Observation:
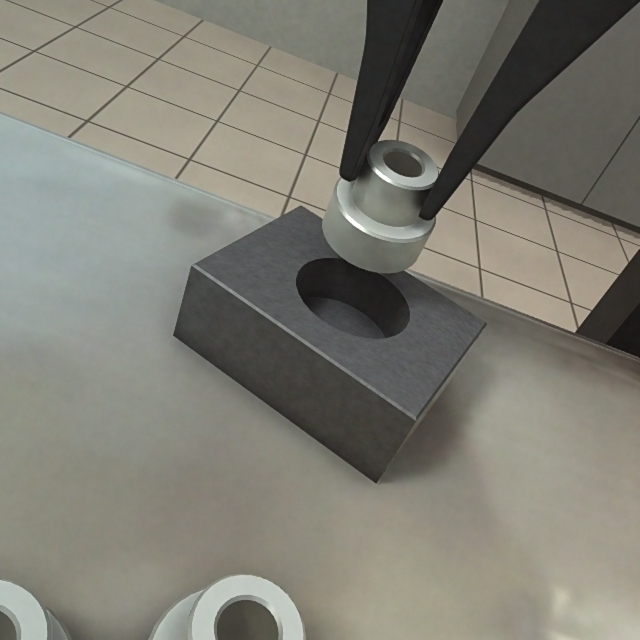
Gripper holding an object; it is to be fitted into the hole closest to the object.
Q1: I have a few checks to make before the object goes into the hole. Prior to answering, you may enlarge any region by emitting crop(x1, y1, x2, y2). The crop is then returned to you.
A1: crop(190, 40, 530, 380)
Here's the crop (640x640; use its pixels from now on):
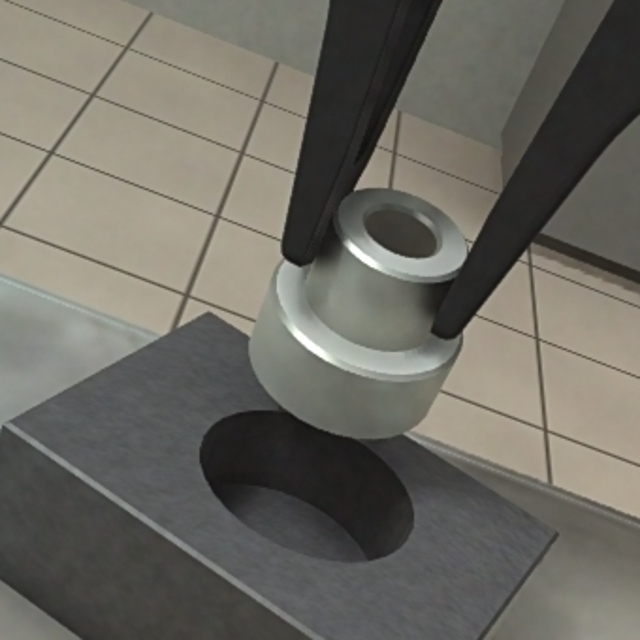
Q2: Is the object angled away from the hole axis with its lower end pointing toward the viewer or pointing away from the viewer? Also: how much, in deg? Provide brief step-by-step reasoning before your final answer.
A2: If it were straight, the object would be seen about 61° from end-on
It's seen about 51° from end-on
Its tail end leans 61 - 51 = 10° toward the viewer, so its lower end points away from the viewer
So: 10° away
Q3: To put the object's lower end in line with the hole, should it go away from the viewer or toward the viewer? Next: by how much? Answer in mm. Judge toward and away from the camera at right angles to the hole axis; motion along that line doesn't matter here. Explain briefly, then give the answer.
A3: Lower end at x=342, y=367, hole at x=308, y=481
Gap along the axis ≈ 12.6 mm
Pushed straight in, it lands at x=312, y=431
Its miss has a component of 47.5 px away from the viewer
Scale that way ≈ 3.59 px/mm
Offset = 47.5 / 3.59 = 13.2 mm
So: 13.2 mm toward
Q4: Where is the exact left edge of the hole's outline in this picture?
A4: x=204, y=434
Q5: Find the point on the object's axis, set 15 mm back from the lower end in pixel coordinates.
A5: x=375, y=291
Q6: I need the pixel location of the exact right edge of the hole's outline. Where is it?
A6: x=412, y=529
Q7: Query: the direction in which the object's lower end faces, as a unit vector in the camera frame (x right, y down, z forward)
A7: [-0.26, 0.62, 0.74]
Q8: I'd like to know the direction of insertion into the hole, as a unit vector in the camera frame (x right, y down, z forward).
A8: [-0.32, 0.73, 0.61]
